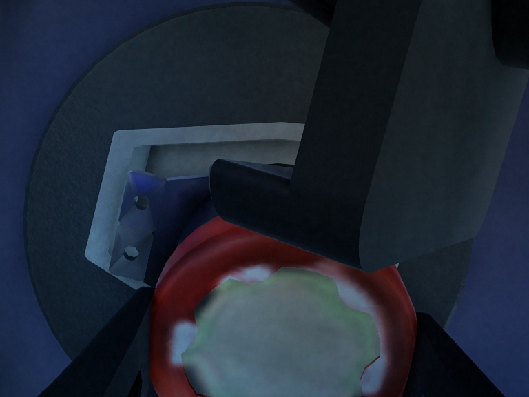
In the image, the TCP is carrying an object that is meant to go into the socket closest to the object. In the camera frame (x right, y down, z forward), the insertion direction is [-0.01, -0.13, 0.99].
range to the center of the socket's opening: 14.9 cm
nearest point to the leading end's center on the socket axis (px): (247, 242)
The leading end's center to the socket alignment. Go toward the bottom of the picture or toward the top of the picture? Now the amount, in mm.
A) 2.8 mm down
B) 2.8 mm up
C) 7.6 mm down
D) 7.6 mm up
B
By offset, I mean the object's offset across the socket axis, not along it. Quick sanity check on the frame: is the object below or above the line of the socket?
Below
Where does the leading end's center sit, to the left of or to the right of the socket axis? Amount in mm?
0.3 mm right
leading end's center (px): (249, 253)
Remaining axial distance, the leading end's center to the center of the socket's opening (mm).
Can't tell exactly when looking along the axis: roughly 0 to 15 mm. A look from the side would help.
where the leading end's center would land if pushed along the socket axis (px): (249, 245)
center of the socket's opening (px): (248, 235)
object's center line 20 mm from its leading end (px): (245, 294)
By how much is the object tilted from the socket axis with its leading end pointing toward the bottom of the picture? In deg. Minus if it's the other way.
-13.2
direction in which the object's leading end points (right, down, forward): [0.01, -0.35, 0.94]
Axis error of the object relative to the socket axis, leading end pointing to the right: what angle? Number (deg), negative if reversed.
0.9
